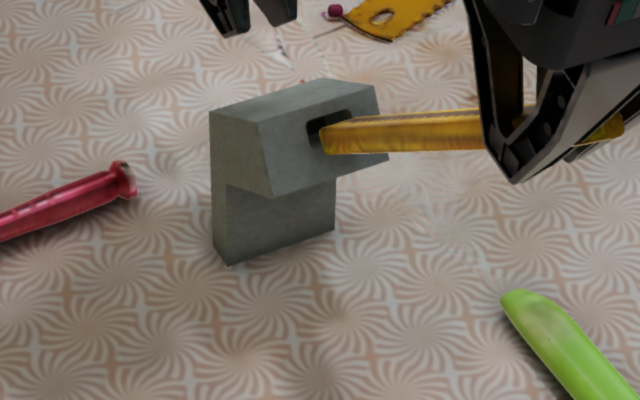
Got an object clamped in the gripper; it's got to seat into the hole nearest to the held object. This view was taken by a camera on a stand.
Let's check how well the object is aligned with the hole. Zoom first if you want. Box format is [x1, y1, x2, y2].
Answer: [260, 50, 450, 240]
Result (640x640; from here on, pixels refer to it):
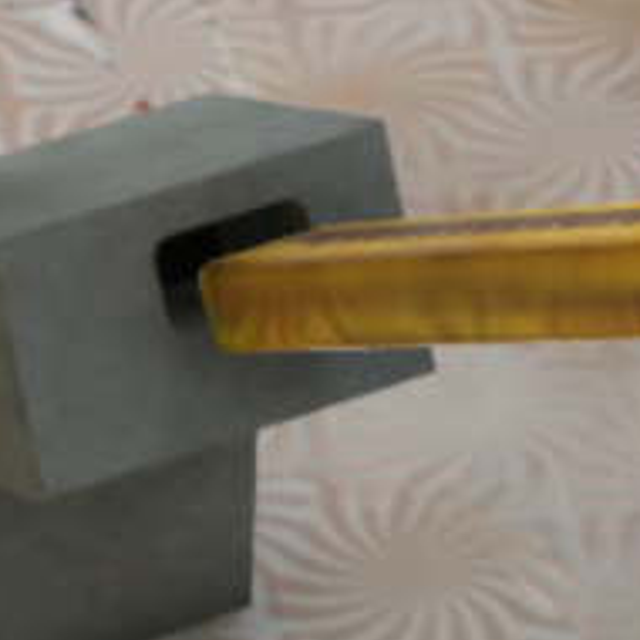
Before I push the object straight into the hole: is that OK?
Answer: Not yet. Tilt the object's tail end 7° toward the bottom of the picture and 3° further from the camera, pivoting on its leading end. Move the object 1 mm toward the top of the picture and 2 mm nearer to the camera. Then guide it straight in.
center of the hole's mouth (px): [237, 266]
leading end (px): [274, 289]
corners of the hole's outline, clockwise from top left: [150, 241], [303, 194], [323, 290], [172, 339]
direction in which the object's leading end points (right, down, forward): [-0.41, -0.01, 0.91]
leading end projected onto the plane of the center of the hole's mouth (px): [258, 285]
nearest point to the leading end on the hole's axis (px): [253, 269]
